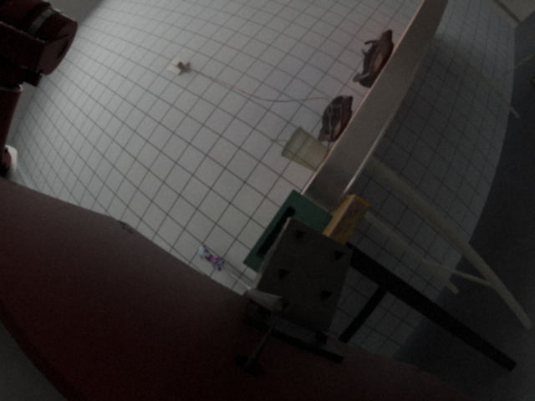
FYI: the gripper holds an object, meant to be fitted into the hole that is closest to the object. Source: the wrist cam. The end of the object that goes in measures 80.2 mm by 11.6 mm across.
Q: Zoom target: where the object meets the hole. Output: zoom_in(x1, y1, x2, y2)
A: zoom_in(220, 150, 350, 280)
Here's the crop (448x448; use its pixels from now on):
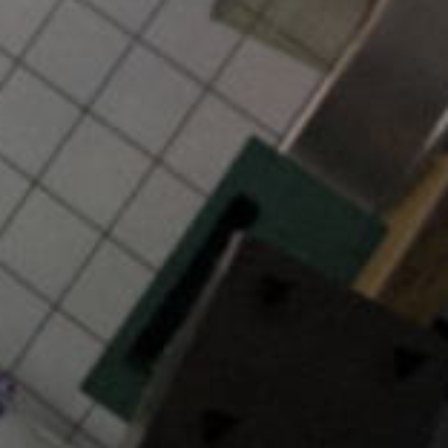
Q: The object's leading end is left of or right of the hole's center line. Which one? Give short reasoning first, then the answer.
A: Leading end at [199, 328], hole at [192, 286]
Gap along the axis ≈ 34.8 mm
Pushed straight in, it lands at [202, 316]
Its miss has a component of 11.0 px right
Scale that way ≈ 2.58 px/mm
Offset = 11.0 / 2.58 = 4.3 mm
Answer: right
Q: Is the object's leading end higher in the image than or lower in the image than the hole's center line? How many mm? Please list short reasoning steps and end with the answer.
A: Leading end at [199, 328], hole at [192, 286]
Gap along the axis ≈ 34.8 mm
Pushed straight in, it lands at [202, 316]
Its miss has a component of 29.7 px down in the image
Scale that way ≈ 2.57 px/mm
Offset = 29.7 / 2.57 = 11.6 mm
Answer: lower, 11.6 mm
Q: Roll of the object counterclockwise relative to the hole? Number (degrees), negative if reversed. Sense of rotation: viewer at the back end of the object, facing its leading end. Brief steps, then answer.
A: Across its leading end, its midline runs from [185, 320] to [213, 335]
Matched to the hole, that would run from [186, 319] to [212, 337]
So it's rolled about 6° counterclockwise
Answer: 6
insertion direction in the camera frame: [0.08, 0.05, 1.00]
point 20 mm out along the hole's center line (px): [189, 291]
